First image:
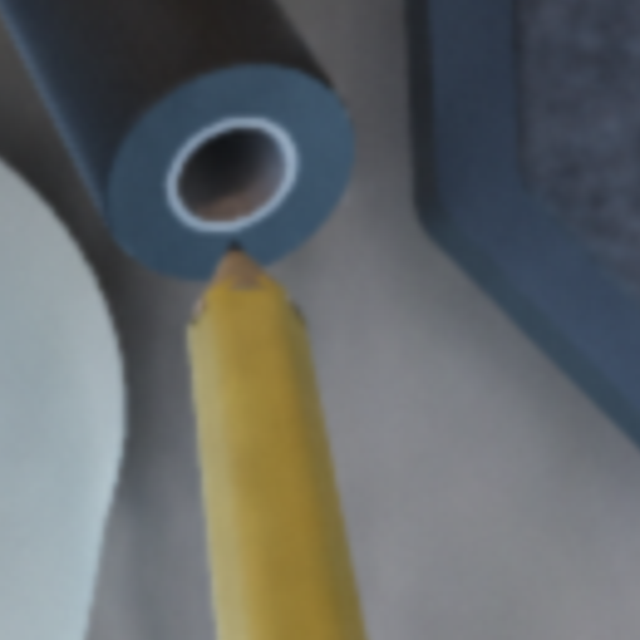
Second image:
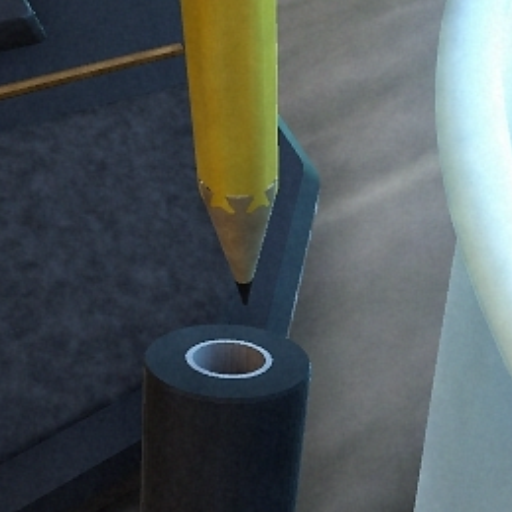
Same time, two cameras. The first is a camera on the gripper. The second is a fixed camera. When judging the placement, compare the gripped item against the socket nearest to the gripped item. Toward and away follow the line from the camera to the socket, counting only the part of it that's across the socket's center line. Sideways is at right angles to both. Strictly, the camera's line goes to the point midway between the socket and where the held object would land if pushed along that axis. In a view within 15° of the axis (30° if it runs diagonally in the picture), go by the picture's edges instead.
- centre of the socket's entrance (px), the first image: [232, 175]
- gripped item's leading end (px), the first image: [234, 243]
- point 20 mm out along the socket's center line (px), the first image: [328, 343]
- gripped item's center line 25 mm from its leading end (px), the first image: [255, 386]
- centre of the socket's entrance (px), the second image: [229, 358]
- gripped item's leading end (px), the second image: [245, 303]
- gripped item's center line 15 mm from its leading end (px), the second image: [239, 194]
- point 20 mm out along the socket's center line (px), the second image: [240, 189]
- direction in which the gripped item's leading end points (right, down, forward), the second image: [-0.11, 0.68, 0.73]
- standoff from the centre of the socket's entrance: 7.9 mm
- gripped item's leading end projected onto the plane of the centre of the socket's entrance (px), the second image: [240, 367]
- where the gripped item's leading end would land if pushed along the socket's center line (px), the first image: [198, 179]
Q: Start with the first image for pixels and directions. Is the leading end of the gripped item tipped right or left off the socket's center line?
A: right
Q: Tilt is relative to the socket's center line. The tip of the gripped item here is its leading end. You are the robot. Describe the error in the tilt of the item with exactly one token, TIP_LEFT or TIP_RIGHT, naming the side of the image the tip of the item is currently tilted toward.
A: TIP_RIGHT
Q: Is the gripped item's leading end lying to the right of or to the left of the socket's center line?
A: left
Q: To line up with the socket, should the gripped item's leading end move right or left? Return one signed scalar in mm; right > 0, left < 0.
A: +2.2
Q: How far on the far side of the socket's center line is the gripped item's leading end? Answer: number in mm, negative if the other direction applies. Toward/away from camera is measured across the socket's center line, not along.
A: -1.2
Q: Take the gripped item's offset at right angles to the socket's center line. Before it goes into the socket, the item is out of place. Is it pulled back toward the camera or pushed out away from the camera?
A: Pulled back
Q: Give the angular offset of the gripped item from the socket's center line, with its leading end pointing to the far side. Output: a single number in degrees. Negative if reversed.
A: +22
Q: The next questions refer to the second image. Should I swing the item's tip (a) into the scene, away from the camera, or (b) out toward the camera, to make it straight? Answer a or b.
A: b
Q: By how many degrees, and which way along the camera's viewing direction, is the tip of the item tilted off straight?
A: 22° away from the camera
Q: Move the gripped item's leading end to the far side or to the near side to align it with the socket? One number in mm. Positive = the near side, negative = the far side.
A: -2.2
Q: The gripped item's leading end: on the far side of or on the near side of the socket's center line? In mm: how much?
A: 2.2 mm to the near side
